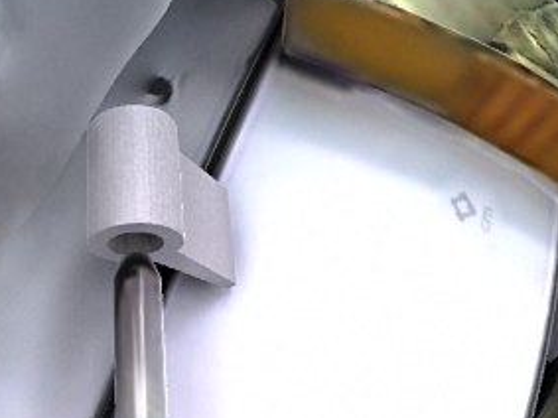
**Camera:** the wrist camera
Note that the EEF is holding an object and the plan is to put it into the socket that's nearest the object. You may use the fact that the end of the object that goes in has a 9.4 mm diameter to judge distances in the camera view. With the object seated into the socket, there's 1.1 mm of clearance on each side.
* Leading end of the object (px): [136, 258]
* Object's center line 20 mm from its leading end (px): [139, 352]
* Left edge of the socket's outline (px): [106, 245]
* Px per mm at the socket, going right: 5.0
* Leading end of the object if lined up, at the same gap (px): [136, 258]
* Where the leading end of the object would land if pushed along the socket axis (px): [135, 244]
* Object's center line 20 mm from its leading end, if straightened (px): [139, 354]
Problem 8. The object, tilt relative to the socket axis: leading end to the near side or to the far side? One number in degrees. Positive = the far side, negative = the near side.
5
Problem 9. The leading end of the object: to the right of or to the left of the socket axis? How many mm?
0.0 mm
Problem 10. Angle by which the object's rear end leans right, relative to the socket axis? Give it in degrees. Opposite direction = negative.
0
